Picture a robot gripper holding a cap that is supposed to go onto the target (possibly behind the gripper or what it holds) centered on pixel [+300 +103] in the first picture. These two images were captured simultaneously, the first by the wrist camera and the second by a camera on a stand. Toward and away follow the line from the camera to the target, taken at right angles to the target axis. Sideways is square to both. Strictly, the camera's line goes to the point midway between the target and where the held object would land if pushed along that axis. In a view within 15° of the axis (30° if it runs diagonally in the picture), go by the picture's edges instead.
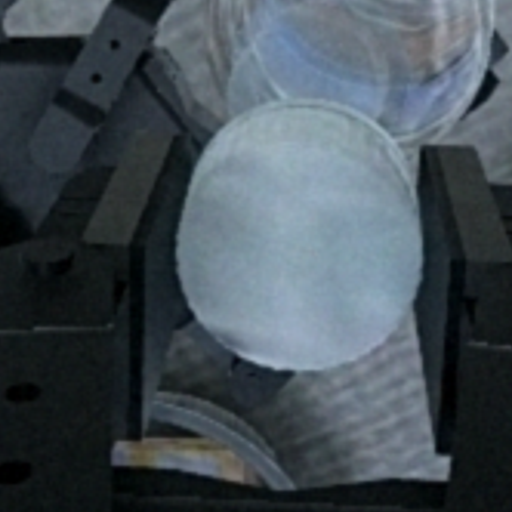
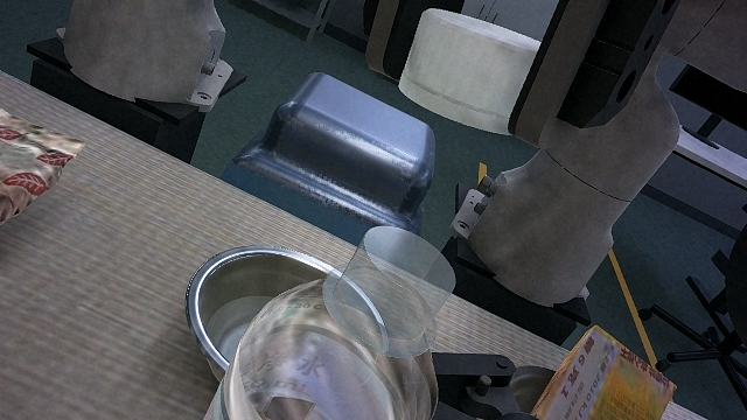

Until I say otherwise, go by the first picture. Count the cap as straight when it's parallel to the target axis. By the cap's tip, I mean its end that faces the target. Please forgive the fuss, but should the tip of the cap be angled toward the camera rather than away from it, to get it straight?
Yes

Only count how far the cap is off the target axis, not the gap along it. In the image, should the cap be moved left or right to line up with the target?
Left

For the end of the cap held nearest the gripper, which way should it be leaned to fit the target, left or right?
left

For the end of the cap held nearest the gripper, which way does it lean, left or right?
right

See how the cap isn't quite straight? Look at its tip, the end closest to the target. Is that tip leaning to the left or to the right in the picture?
Left
